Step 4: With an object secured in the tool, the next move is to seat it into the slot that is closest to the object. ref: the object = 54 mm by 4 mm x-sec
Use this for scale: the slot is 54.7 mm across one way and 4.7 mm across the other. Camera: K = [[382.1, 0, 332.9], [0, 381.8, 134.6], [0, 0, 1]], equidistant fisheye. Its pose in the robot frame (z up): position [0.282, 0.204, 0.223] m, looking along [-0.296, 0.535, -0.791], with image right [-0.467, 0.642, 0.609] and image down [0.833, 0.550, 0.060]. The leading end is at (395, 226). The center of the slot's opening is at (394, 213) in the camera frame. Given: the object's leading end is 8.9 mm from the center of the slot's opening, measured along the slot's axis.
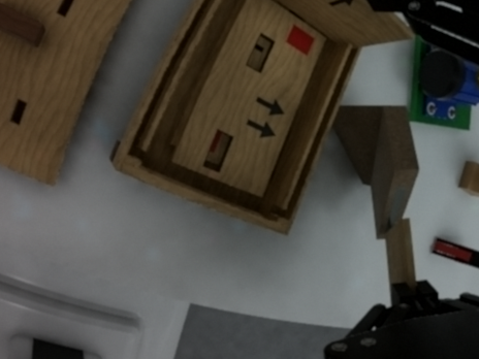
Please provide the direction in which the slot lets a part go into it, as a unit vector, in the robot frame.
[-0.81, -0.13, -0.57]
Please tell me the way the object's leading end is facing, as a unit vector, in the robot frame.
[-0.85, -0.34, -0.40]
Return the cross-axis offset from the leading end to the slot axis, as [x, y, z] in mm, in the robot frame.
[-0.1, 0.4, 0.1]
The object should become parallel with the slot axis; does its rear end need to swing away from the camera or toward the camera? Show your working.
Leading end at (395, 226)
20 mm back along its center line: (399, 261)
If it were straight, that would be at (400, 259)
The difference has a component of 3.0 px away from the camera
At about 0.57 px/mm, that's 3.0 / 0.57 = 5.3 mm
Its rear end leans asin(5.3 / 20) = 15° that way, so its leading end points toward the camera
So: Toward
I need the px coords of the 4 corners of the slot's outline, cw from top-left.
(397, 189), (406, 189), (391, 231), (384, 232)
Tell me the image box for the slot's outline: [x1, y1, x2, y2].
[384, 189, 406, 232]
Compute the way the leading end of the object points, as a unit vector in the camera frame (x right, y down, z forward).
[-0.06, -0.92, 0.39]
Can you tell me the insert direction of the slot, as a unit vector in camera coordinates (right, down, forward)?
[-0.05, -0.78, 0.62]
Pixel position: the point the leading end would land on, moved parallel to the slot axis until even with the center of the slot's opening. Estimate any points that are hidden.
(393, 213)
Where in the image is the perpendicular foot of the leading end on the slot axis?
(396, 226)
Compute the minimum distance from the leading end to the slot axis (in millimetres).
0.5 mm
